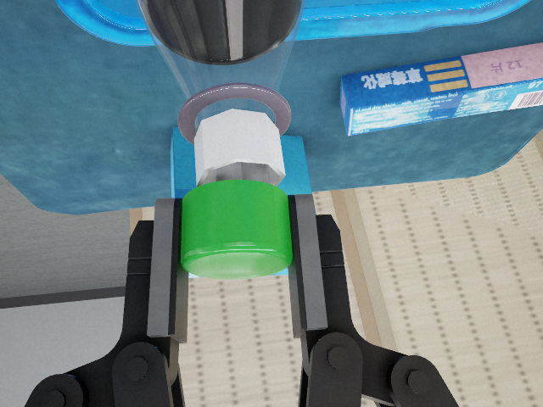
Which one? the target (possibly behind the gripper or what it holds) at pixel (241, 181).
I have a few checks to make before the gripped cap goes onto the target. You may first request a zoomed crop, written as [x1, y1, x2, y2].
[140, 100, 310, 270]
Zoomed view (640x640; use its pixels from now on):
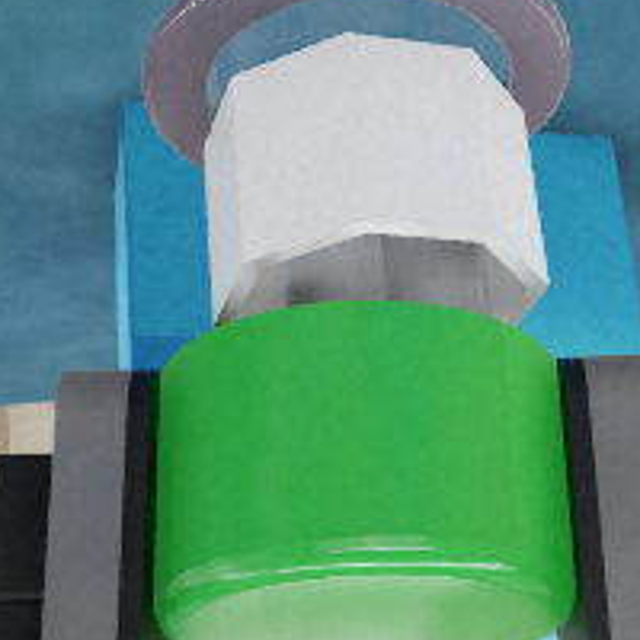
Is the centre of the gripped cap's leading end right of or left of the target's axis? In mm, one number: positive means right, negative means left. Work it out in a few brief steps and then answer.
Leading end at (361, 389), target at (381, 305)
Gap along the axis ≈ 4.3 mm
Pushed straight on, it lands at (356, 339)
Its miss has a component of 28.7 px left
Scale that way ≈ 13.08 px/mm
Offset = 28.7 / 13.08 = 2.2 mm
Answer: -2.2
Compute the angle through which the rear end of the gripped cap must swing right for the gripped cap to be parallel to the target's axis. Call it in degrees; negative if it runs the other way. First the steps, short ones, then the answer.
Leading end at (361, 389)
10 mm back along its center line: (364, 512)
If it were straight, that would be at (372, 511)
The difference has a component of 8.1 px left
At about 13.45 px/mm, that's 8.1 / 13.45 = 0.6 mm
Its rear end leans asin(0.6 / 10) = 3° that way, so its leading end points right
Answer: +3
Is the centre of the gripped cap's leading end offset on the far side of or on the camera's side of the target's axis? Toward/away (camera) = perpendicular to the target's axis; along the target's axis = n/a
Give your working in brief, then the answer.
Leading end at (361, 389), target at (381, 305)
Gap along the axis ≈ 4.3 mm
Pushed straight on, it lands at (356, 339)
Its miss has a component of 31.4 px away from the camera
Scale that way ≈ 5.97 px/mm
Offset = 31.4 / 5.97 = 5.3 mm
Answer: Far side
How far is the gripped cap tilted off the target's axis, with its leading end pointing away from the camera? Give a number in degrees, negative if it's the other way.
-1
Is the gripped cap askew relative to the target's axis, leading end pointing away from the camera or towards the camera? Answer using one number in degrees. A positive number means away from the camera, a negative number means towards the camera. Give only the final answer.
-1
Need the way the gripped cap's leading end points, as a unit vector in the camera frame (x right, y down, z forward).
[-0.06, -0.91, 0.40]
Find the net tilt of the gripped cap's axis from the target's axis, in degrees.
4°
